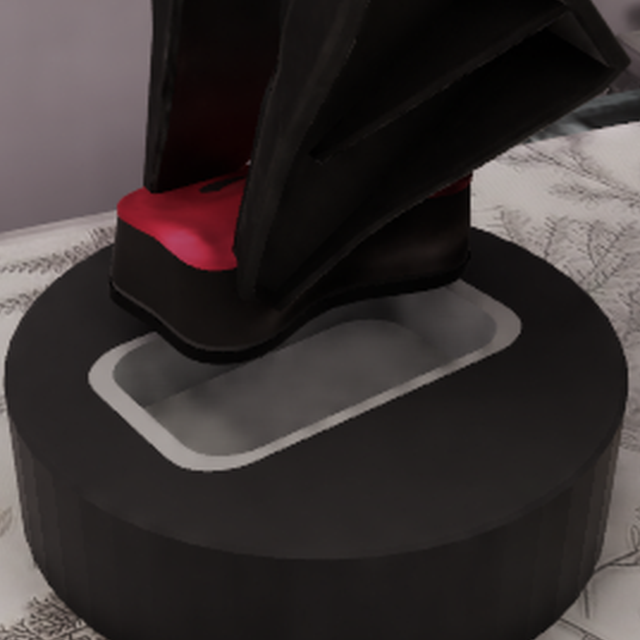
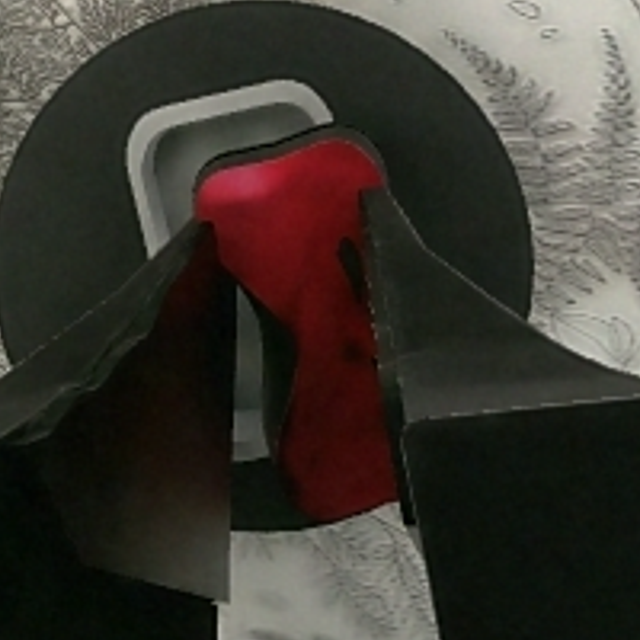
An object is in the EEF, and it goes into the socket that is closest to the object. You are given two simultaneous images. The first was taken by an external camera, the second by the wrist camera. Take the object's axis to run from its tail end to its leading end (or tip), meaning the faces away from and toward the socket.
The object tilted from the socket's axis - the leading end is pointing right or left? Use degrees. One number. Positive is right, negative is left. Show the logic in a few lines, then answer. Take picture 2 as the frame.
Leading end at [321, 298]
20 mm back along its center line: [327, 336]
If it were straight, that would be at [328, 327]
The difference has a component of 0.5 px left
At about 5.15 px/mm, that's 0.5 / 5.15 = 0.1 mm
Its tail end leans asin(0.1 / 20) = 0° that way
Answer: 0
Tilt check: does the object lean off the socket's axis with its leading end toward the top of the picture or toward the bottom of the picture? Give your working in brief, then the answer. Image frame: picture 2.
Leading end at [321, 298]
20 mm back along its center line: [327, 336]
If it were straight, that would be at [328, 327]
The difference has a component of 9.2 px toward the bottom of the picture
At about 5.0 px/mm, that's 9.2 / 5.0 = 1.8 mm
Its tail end leans asin(1.8 / 20) = 5° that way, so its leading end points toward the top of the picture
Answer: Up
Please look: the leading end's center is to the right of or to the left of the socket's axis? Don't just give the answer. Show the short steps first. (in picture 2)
Leading end at [321, 298], socket at [259, 275]
Gap along the axis ≈ 8.6 mm
Pushed straight in, it lands at [318, 288]
Its miss has a component of 58.8 px right
Scale that way ≈ 4.29 px/mm
Offset = 58.8 / 4.29 = 13.7 mm
Answer: Right
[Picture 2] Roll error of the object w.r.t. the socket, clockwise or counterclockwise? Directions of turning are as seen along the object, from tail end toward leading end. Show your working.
Across its leading end, its midline runs from [231, 322] to [413, 273]
Matched to the socket, that would run from [229, 317] to [414, 278]
So it's rolled about 3° counterclockwise
Answer: Counterclockwise
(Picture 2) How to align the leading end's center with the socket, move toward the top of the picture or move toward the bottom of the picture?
Up
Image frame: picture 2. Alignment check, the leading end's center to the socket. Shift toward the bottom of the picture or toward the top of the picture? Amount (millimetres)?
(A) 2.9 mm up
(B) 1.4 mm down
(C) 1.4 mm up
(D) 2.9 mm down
A
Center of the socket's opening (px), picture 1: [304, 348]
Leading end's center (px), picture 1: [289, 279]
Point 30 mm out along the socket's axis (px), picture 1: [304, 224]
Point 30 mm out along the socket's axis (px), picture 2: [257, 314]
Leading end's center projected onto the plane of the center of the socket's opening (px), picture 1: [289, 312]
